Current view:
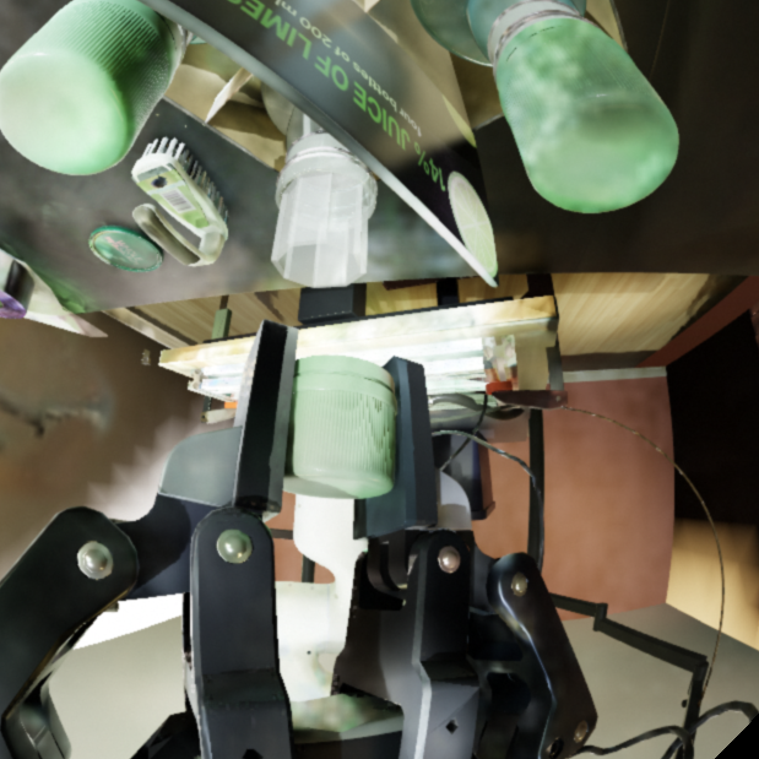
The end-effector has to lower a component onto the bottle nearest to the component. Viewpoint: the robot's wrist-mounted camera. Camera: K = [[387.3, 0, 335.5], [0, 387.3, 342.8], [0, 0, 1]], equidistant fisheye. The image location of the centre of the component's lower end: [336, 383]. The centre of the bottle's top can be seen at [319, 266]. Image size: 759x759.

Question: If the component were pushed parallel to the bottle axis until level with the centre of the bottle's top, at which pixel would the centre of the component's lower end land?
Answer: [342, 287]

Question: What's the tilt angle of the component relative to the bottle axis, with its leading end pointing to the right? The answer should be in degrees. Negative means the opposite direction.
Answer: 1

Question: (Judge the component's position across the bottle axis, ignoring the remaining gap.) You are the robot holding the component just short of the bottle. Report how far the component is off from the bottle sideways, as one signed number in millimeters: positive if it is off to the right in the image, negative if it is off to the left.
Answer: +5.5 mm

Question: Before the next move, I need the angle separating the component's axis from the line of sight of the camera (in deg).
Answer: 64°

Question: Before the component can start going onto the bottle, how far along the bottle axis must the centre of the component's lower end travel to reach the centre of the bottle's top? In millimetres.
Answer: 23.2 mm

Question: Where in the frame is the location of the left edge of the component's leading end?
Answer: [278, 378]

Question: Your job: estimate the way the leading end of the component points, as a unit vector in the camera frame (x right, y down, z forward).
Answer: [0.06, -0.84, 0.54]

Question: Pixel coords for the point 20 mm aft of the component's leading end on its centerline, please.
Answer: [329, 475]

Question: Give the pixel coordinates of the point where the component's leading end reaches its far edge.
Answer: [332, 406]

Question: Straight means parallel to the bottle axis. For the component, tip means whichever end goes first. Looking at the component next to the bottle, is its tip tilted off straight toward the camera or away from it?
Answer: Its tip is tilted off away from the camera.

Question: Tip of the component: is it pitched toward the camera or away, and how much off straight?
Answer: Away, 13°

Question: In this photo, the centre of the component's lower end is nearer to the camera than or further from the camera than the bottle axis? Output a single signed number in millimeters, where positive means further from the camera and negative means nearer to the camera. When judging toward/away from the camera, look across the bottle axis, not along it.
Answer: 9.1

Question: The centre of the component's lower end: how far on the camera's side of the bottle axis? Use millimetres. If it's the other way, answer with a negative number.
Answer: -9.1
